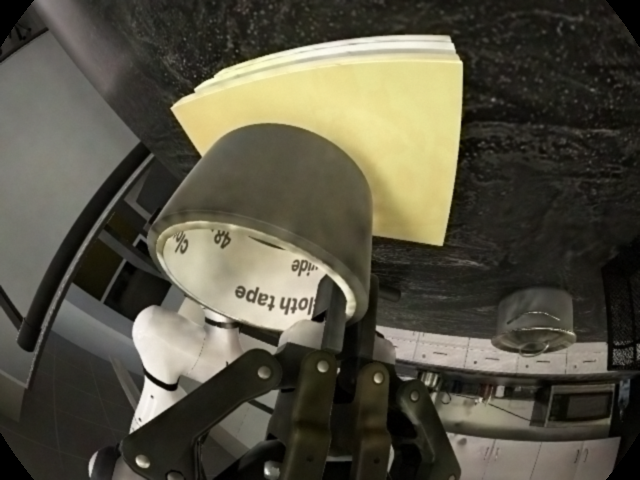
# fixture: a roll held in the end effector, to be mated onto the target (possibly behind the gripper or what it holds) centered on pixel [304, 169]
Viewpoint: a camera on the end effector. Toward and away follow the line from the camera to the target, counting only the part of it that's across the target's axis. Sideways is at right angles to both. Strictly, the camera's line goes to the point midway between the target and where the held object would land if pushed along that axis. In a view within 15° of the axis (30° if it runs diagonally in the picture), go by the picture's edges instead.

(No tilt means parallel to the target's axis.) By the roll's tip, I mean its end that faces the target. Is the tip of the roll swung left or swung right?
It's swung left.
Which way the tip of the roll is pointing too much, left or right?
It points too much to the left.
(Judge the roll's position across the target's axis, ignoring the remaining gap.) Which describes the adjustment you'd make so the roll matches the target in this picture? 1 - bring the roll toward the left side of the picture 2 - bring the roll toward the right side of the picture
2
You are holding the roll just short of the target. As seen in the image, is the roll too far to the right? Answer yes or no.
No
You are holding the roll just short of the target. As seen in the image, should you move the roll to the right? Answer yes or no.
Yes
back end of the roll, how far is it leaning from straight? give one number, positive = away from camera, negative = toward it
-12°
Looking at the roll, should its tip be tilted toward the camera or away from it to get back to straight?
toward
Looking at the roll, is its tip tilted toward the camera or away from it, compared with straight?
away
